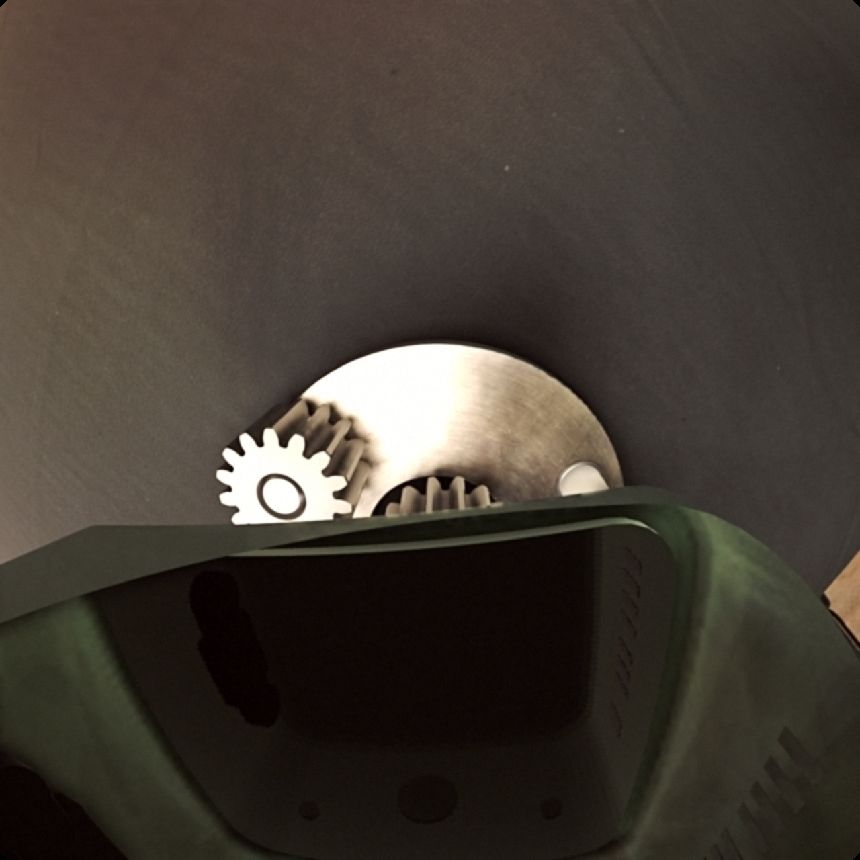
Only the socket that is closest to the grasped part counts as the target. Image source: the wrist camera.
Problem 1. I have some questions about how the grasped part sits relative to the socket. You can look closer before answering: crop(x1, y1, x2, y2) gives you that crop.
crop(320, 330, 600, 610)
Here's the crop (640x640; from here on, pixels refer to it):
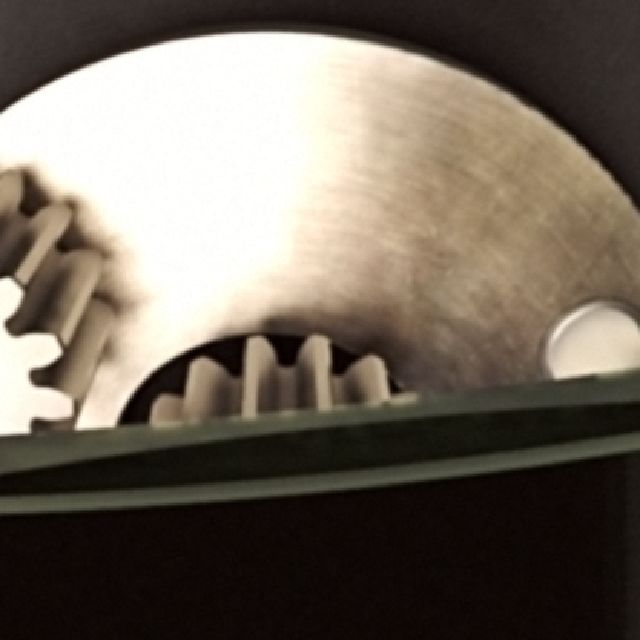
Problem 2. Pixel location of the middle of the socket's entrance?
(270, 475)
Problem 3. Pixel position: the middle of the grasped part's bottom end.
(288, 460)
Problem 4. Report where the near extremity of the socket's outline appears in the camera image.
(275, 333)
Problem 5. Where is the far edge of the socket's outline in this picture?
(266, 591)
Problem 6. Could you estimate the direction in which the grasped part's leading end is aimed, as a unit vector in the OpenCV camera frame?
[0.03, -0.37, 0.93]
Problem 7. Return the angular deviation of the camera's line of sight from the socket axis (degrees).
37°
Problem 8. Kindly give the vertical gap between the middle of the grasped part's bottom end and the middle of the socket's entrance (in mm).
7.8 mm
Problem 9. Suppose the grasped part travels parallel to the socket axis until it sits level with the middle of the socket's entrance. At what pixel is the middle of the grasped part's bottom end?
(288, 430)
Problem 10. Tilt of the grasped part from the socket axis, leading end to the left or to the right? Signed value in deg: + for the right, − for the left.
-1
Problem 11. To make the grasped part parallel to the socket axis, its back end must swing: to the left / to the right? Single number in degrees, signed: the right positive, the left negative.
-1
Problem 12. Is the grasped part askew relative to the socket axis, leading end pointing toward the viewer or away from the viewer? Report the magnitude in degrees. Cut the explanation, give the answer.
0°
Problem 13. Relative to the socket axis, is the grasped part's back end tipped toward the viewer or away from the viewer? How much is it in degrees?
0°
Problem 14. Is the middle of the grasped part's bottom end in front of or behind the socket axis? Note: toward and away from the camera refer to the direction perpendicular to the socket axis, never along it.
in front
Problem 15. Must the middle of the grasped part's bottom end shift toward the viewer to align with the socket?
no
